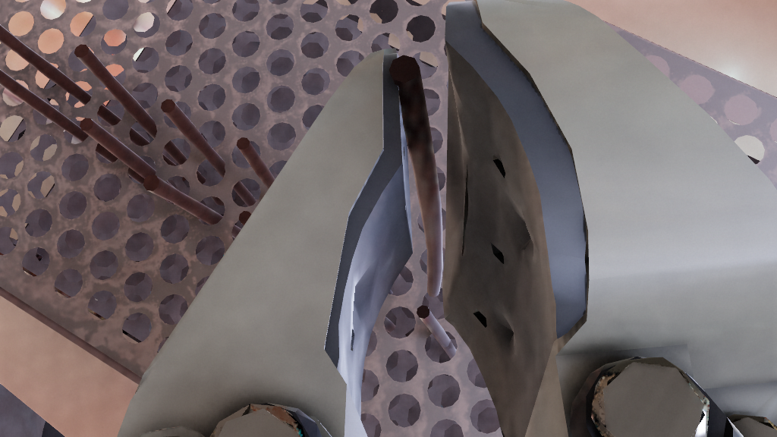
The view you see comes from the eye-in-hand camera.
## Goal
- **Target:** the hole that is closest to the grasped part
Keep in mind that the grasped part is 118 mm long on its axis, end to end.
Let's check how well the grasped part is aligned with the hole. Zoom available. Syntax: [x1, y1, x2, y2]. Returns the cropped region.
[400, 250, 500, 350]
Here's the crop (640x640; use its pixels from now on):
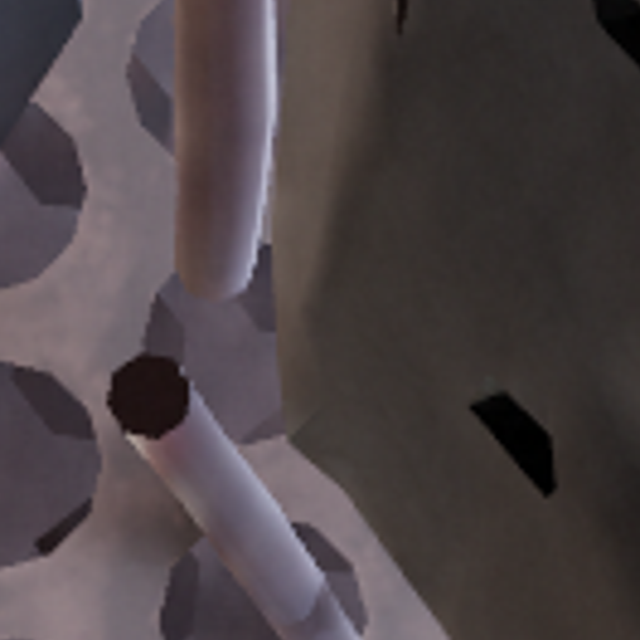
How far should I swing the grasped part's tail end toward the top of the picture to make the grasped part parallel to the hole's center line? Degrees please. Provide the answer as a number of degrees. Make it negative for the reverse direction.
-1
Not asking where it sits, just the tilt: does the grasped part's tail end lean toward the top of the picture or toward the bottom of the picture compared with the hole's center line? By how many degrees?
Up, 1°
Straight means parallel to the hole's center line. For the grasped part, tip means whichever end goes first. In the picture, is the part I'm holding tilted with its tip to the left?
Yes
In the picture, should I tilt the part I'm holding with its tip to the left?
No
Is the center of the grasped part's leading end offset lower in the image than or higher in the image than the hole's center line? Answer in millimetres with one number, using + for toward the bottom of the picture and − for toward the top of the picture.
0.3
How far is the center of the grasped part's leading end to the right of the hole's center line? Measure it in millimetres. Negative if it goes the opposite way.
0.6
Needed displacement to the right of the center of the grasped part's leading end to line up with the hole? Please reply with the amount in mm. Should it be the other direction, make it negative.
-0.6
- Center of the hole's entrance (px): [245, 341]
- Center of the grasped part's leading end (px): [215, 263]
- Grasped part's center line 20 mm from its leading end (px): [200, 144]
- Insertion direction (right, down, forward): [0.14, 0.25, 0.96]
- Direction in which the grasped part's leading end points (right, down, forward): [0.07, 0.27, 0.96]
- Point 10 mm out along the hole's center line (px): [222, 297]
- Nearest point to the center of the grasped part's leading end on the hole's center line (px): [199, 255]
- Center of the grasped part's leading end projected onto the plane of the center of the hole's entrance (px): [260, 348]
